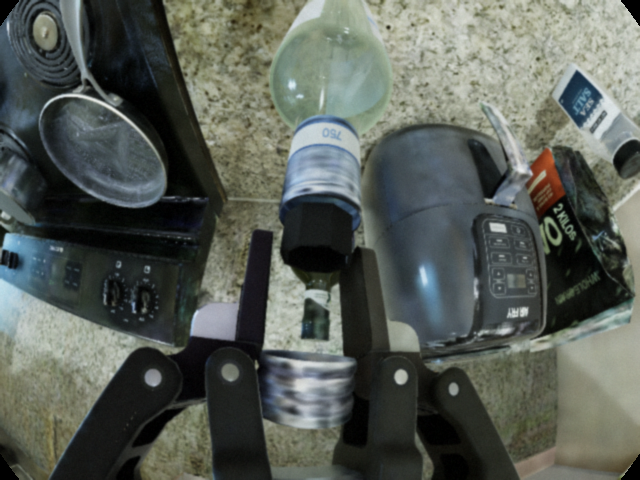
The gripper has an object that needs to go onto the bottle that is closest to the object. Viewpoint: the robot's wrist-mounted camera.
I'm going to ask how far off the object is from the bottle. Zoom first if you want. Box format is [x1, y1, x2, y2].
[180, 210, 420, 450]
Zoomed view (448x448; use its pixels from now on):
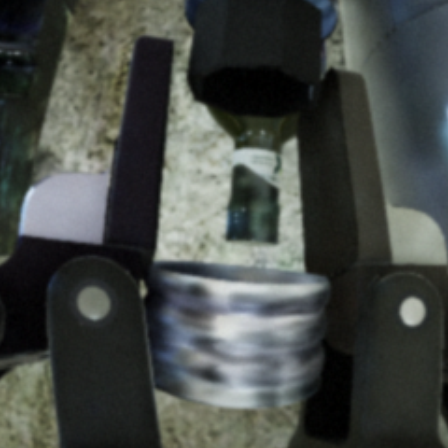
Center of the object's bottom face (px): [238, 272]
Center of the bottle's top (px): [254, 93]
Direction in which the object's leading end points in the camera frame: [0.09, -0.94, 0.34]
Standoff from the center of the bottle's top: 30 mm
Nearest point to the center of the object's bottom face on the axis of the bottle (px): [240, 271]
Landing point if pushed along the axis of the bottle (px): [252, 97]

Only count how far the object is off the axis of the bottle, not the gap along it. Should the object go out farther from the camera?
No

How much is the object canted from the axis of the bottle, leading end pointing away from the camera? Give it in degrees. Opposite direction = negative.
-8

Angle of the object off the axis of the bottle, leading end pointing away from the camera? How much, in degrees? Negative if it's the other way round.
-8

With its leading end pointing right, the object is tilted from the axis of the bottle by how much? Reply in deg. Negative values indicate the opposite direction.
1
